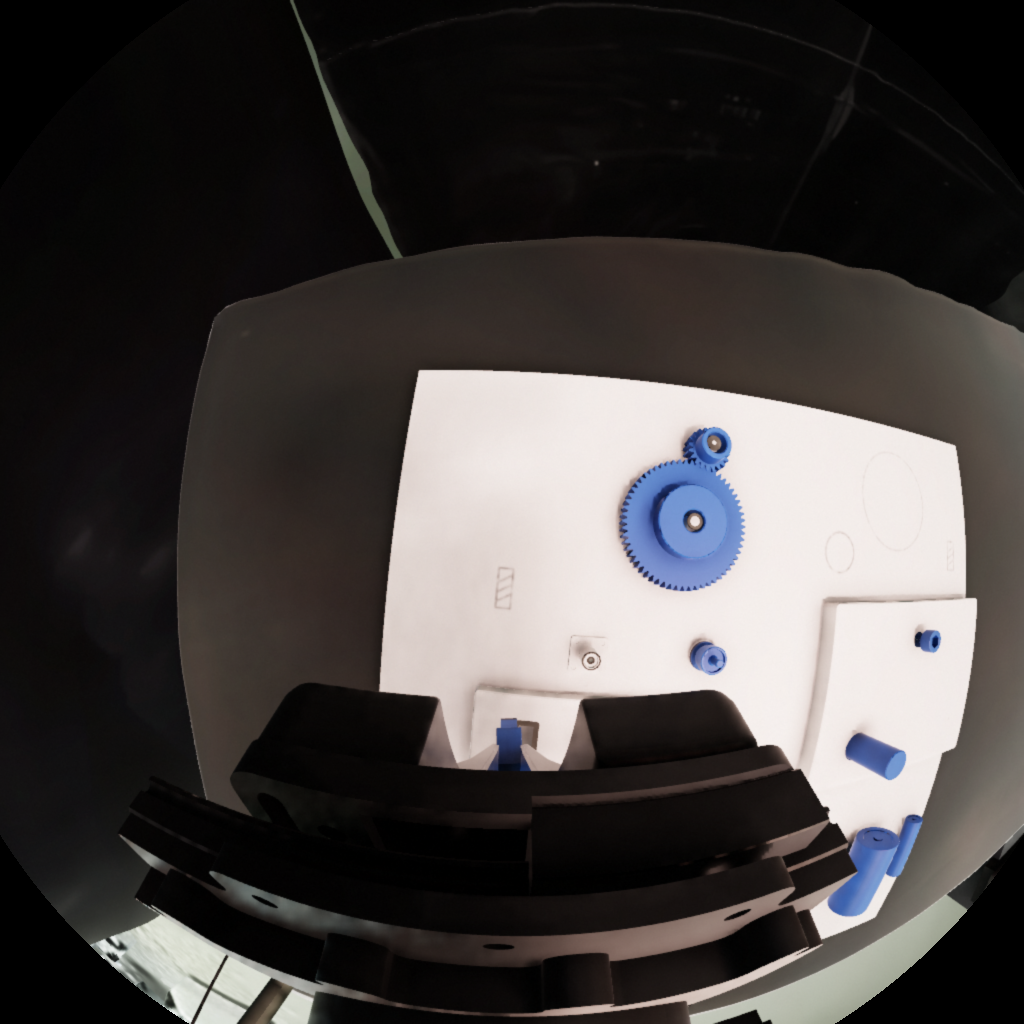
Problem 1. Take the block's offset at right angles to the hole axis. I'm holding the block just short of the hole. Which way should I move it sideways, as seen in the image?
Right.
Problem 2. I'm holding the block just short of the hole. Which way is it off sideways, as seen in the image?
Left.
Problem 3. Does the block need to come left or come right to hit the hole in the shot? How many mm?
Right, 7 mm
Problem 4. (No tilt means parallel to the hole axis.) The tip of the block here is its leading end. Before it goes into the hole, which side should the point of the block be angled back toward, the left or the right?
It should be angled back toward the right.
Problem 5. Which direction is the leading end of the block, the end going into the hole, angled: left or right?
left
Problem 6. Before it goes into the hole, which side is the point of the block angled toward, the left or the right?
It's angled toward the left.
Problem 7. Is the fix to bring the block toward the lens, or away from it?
Away from the lens, 11 mm.
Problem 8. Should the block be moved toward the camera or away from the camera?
away from the camera
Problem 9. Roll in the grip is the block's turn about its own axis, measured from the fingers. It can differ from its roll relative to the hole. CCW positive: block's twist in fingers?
+3°
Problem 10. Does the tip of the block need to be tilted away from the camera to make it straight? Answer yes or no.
yes
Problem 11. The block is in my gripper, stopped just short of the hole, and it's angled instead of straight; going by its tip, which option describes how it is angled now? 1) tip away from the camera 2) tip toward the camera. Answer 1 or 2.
2
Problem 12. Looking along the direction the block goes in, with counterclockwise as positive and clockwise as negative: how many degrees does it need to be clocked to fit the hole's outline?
-7°
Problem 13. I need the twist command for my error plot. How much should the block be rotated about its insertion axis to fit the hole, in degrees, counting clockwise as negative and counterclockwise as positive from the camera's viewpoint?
-7°
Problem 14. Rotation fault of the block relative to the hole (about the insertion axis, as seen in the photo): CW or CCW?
CCW
